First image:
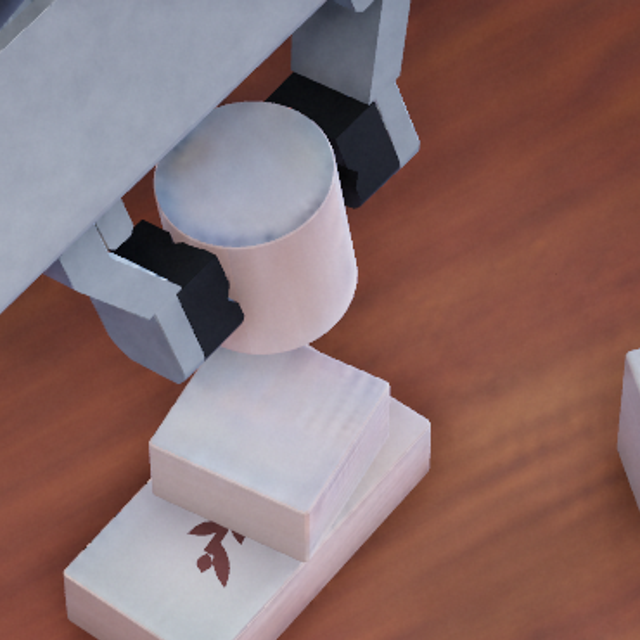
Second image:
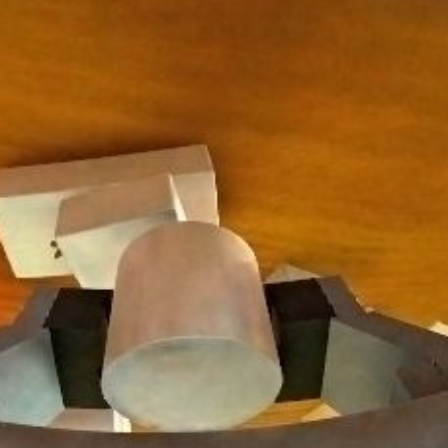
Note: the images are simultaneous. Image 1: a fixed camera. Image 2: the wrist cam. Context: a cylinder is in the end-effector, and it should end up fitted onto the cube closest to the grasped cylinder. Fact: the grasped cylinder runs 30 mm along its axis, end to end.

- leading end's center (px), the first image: (269, 282)
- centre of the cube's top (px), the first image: (269, 412)
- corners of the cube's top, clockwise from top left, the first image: (233, 312), (393, 381), (307, 516), (145, 443)
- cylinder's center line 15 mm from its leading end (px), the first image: (256, 228)
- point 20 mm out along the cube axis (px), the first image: (268, 341)
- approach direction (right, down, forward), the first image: [0.02, 0.56, 0.83]
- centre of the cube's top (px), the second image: (132, 267)
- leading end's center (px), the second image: (187, 275)
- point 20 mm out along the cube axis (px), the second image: (135, 331)
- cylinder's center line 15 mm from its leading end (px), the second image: (189, 328)
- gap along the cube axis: 14.4 mm
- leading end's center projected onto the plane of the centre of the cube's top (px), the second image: (180, 231)
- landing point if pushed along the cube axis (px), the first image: (270, 333)
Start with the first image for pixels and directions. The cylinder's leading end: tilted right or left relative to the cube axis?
right
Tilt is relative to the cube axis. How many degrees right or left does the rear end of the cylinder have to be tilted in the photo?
6.9° right.
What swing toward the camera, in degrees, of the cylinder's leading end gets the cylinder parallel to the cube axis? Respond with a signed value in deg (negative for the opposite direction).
0.6
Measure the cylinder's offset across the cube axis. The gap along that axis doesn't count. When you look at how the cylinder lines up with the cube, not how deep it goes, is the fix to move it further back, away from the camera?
No
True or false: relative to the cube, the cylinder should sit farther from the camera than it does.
False
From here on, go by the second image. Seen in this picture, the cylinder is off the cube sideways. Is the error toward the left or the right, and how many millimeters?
Toward the right, 11.9 mm
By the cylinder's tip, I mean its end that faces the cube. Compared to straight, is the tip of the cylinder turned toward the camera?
No
